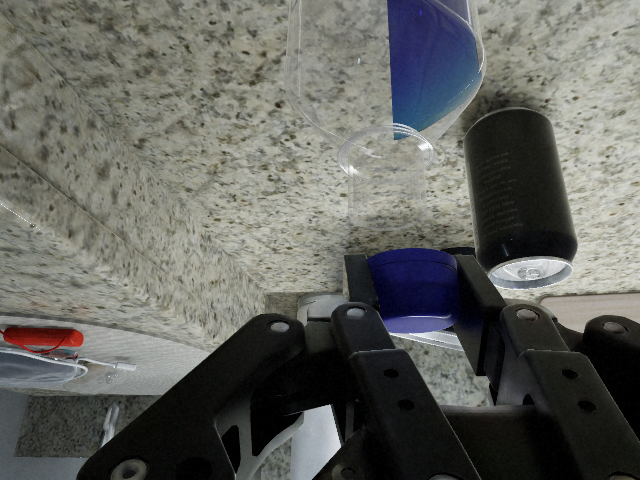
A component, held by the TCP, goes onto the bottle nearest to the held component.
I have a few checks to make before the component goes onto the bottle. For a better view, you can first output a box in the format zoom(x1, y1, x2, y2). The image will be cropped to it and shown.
zoom(290, 180, 500, 390)
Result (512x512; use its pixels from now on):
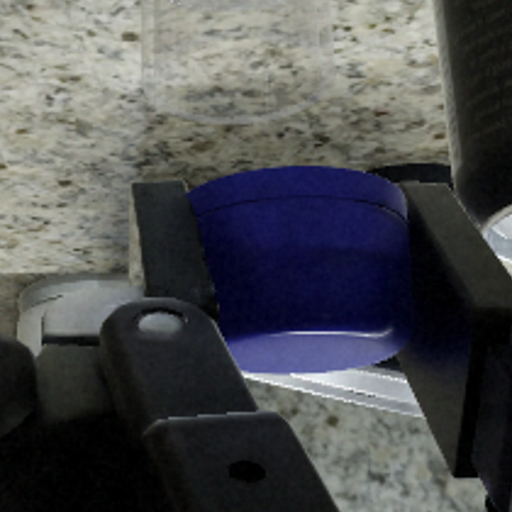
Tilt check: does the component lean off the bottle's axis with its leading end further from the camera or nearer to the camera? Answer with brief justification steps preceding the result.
If it were straight, the component would be seen about 67° from end-on
It's seen about 71° from end-on
Its tail end leans 71 - 67 = 4° further from the camera, so its leading end points nearer to the camera
Answer: Nearer
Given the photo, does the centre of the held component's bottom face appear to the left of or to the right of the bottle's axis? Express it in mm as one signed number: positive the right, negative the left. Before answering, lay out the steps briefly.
Leading end at (288, 206), bottle at (237, 80)
Gap along the axis ≈ 14.0 mm
Pushed straight on, it lands at (283, 111)
Its miss has a component of 44.0 px to the right
Scale that way ≈ 7.57 px/mm
Offset = 44.0 / 7.57 = 5.8 mm
Answer: +5.8
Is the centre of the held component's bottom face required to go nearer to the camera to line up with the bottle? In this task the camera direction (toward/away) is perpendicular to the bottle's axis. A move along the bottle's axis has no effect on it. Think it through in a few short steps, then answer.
Leading end at (288, 206), bottle at (237, 80)
Gap along the axis ≈ 14.0 mm
Pushed straight on, it lands at (283, 111)
Its miss has a component of 33.5 px further from the camera
Scale that way ≈ 3.51 px/mm
Offset = 33.5 / 3.51 = 9.5 mm
Answer: Yes
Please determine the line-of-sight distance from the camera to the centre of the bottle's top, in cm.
16.6 cm
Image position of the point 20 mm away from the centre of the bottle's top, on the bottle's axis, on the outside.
(243, 222)
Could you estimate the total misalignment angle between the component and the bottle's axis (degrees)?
3°
